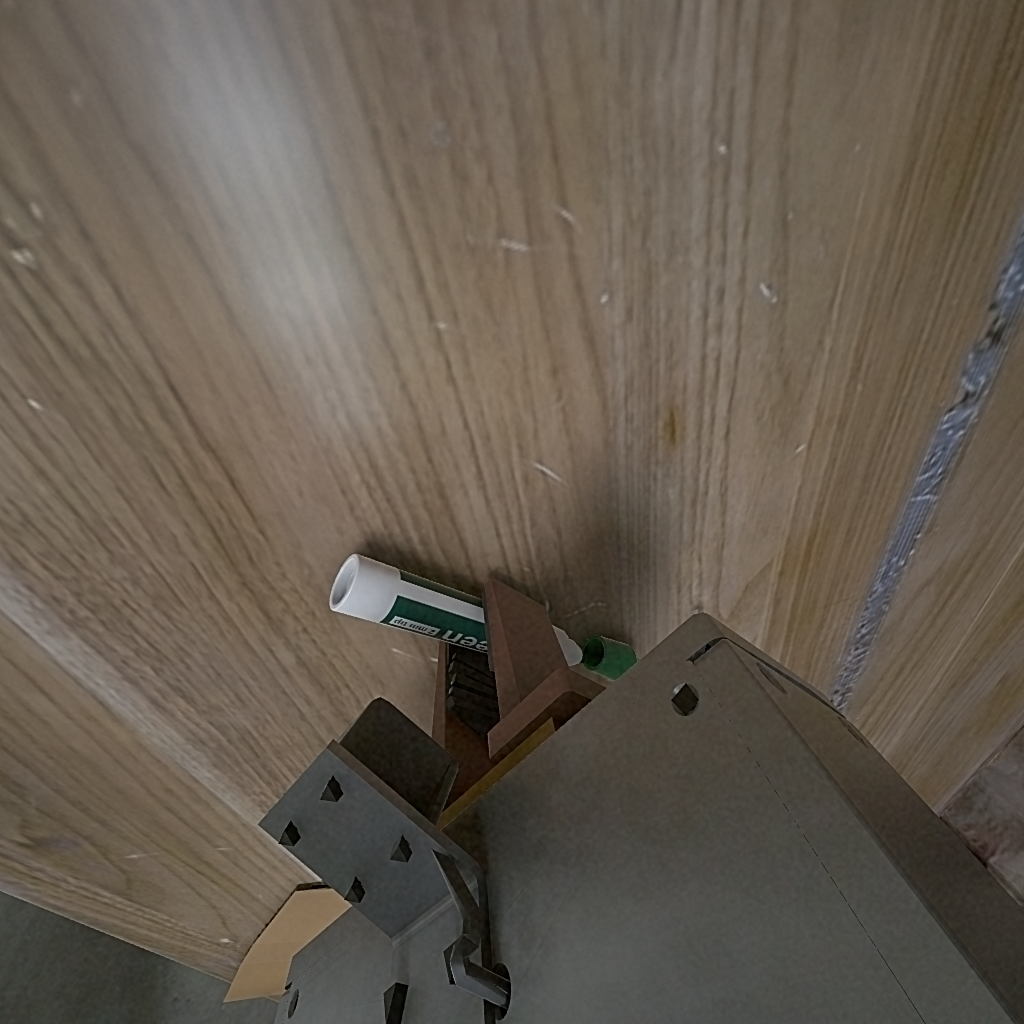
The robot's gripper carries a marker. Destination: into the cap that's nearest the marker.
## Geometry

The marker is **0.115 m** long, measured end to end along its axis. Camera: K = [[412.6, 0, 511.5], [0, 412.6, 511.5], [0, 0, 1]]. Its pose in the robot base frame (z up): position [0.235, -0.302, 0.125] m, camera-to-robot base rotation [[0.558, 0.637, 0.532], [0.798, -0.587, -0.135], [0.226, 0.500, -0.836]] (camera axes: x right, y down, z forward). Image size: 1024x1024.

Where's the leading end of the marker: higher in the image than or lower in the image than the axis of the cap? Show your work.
Leading end at (586, 659), cap at (593, 652)
Gap along the axis ≈ 1.3 mm
Pushed straight in, it lands at (588, 659)
Its miss has a component of 8.4 px toward the bottom of the picture
Scale that way ≈ 2.29 px/mm
Offset = 8.4 / 2.29 = 3.7 mm
So: Lower
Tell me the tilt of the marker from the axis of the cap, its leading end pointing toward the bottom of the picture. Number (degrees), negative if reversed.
-1
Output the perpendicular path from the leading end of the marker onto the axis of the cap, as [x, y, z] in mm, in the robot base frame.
[-1.3, 3.7, -0.8]
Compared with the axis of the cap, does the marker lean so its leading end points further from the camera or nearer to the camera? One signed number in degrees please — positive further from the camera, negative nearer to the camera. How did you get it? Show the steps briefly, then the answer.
Leading end at (586, 659)
50 mm back along its center line: (504, 632)
If it were straight, that would be at (497, 627)
The difference has a component of 6.9 px nearer to the camera
At about 1.37 px/mm, that's 6.9 / 1.37 = 5.0 mm
Its tail end leans asin(5.0 / 50) = 6° that way, so its leading end points further from the camera
So: 6
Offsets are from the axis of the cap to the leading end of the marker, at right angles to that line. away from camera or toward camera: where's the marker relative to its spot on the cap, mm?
away from camera, 1.7 mm
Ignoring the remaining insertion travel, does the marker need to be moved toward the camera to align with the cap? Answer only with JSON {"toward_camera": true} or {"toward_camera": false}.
{"toward_camera": true}
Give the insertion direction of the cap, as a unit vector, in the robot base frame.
[0.95, 0.32, 0.00]
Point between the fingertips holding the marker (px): (492, 621)
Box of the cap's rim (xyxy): [583, 638, 603, 666]
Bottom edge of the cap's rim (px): (589, 666)
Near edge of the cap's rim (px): (603, 656)
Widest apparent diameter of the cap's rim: 28 px
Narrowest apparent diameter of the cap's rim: 20 px
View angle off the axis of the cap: 45 degrees
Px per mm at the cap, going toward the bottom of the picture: 2.3
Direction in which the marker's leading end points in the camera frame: [0.74, 0.40, 0.55]
